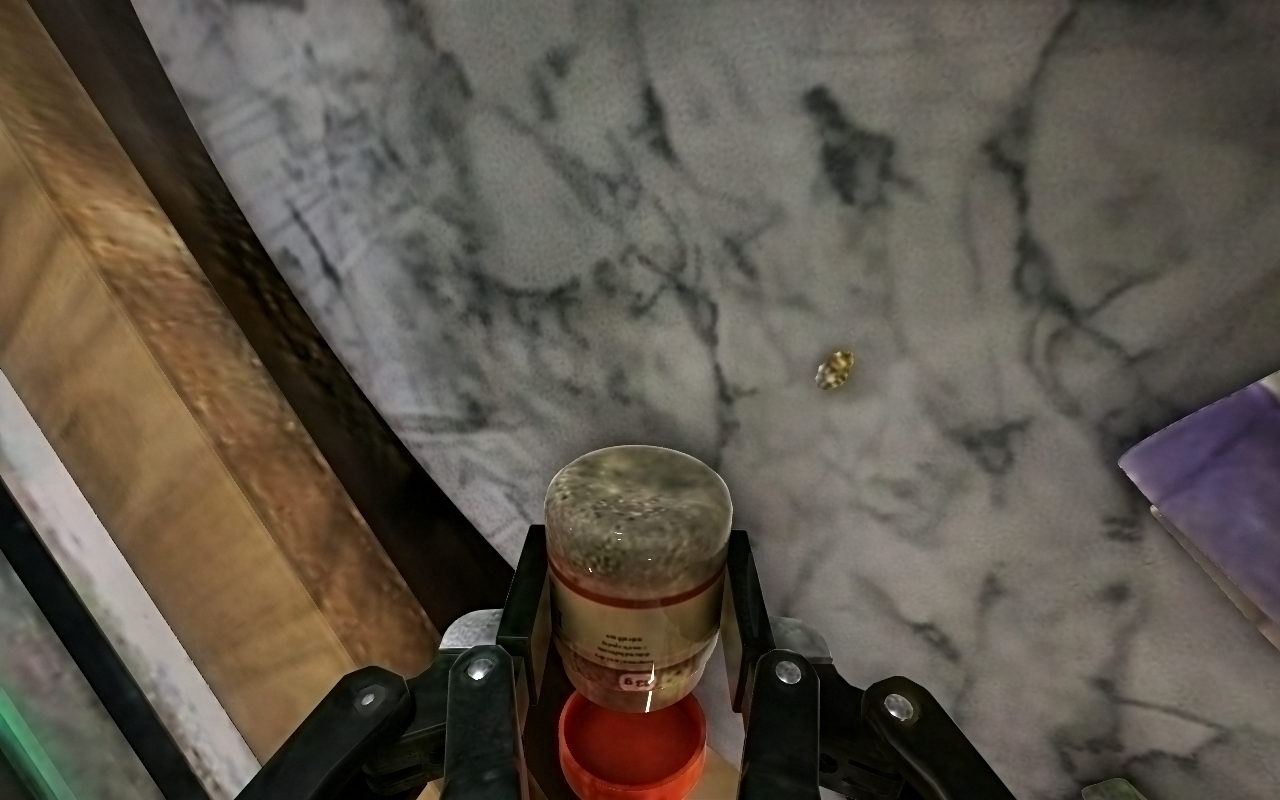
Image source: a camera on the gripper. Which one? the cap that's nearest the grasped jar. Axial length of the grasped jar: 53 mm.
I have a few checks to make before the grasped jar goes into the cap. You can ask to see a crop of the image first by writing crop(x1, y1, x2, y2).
crop(290, 210, 880, 800)
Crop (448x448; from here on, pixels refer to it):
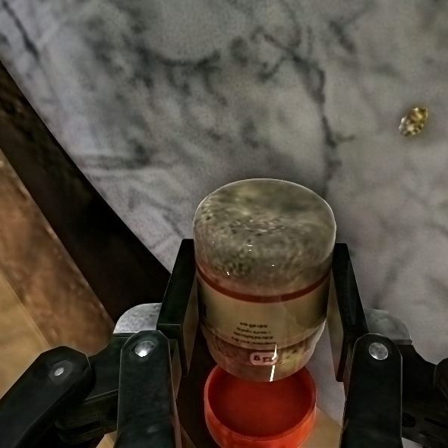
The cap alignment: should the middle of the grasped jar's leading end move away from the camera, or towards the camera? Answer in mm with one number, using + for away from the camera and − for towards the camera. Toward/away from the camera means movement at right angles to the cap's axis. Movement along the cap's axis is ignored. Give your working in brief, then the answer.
Leading end at (261,332), cap at (260,387)
Gap along the axis ≈ 27.5 mm
Pushed straight in, it lands at (260,393)
Its miss has a component of 5.1 px towards the camera
Scale that way ≈ 2.19 px/mm
Offset = 5.1 / 2.19 = 2.3 mm
Final answer: 2.3
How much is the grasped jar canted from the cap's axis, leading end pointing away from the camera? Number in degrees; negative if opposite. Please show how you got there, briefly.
Leading end at (261,332)
50 mm back along its center line: (265,214)
If it were straight, that would be at (262,204)
The difference has a component of 8.3 px towards the camera
At about 1.28 px/mm, that's 8.3 / 1.28 = 6.5 mm
Its back end leans asin(6.5 / 50) = 7° that way, so its leading end points away from the camera
Final answer: 7
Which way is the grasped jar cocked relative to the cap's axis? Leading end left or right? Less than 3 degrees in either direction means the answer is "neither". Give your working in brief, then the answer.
Leading end at (261,332)
50 mm back along its center line: (265,214)
If it were straight, that would be at (262,204)
The difference has a component of 3.0 px right
At about 3.09 px/mm, that's 3.0 / 3.09 = 1.0 mm
Its back end leans asin(1.0 / 50) = 1° that way, so its leading end points left
Final answer: neither
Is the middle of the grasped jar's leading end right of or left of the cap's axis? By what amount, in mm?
right, 0.3 mm
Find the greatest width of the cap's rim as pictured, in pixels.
105 px
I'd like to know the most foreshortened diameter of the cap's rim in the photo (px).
87 px
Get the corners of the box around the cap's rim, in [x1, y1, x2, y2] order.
[207, 349, 312, 437]
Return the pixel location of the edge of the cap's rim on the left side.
(207,387)
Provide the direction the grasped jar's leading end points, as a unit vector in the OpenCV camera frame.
[-0.03, 0.92, 0.39]
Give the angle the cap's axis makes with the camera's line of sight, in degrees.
44 degrees
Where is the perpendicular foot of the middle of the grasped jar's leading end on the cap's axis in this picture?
(260,327)
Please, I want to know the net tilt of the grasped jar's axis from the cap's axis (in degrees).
7 degrees
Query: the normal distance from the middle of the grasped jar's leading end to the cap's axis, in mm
2.3 mm
